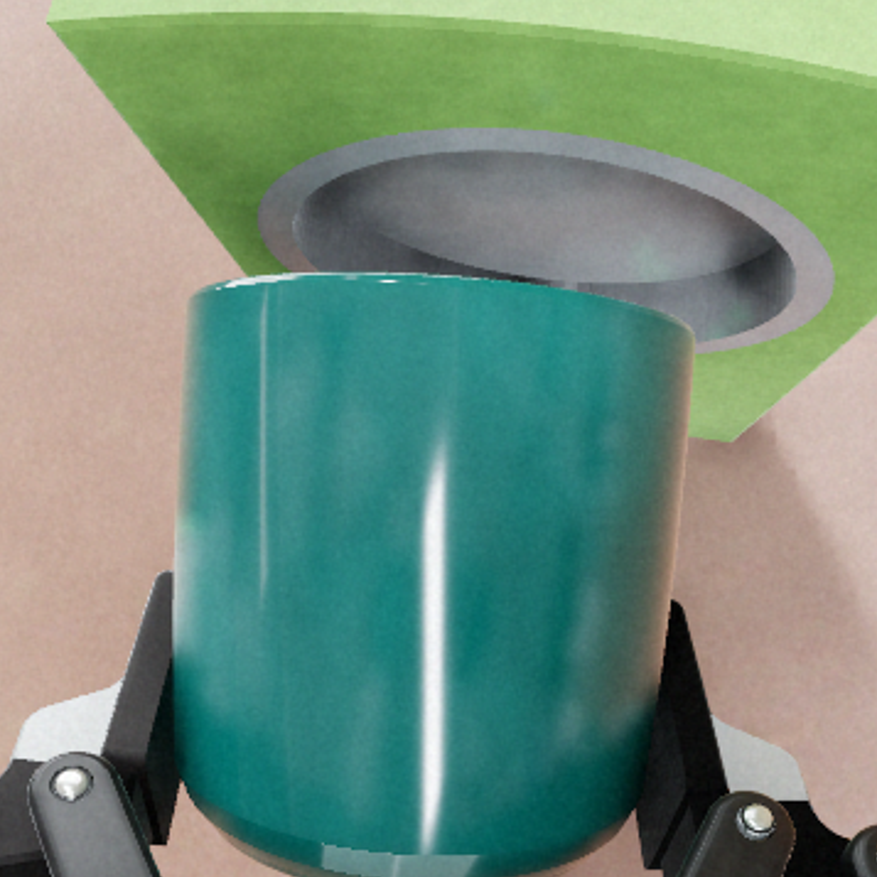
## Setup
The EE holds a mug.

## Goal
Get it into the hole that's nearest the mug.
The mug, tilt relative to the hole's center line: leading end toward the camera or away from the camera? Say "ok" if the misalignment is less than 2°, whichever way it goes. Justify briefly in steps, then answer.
If it were straight, the mug would be seen about 73° from end-on
It's seen about 83° from end-on
Its back end leans 83 - 73 = 10° away from the camera, so its leading end points toward the camera
So: toward
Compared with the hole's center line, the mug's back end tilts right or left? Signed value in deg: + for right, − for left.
4
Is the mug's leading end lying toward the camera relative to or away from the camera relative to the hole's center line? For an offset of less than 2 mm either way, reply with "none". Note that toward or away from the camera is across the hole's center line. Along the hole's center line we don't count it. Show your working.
Leading end at (440, 316), hole at (543, 271)
Gap along the axis ≈ 11.3 mm
Pushed straight in, it lands at (451, 244)
Its miss has a component of 14.5 px toward the camera
Scale that way ≈ 2.42 px/mm
Offset = 14.5 / 2.42 = 6.0 mm
So: toward
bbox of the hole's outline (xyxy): [293, 150, 796, 347]
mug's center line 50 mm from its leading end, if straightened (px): (391, 665)
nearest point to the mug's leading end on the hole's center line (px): (535, 340)
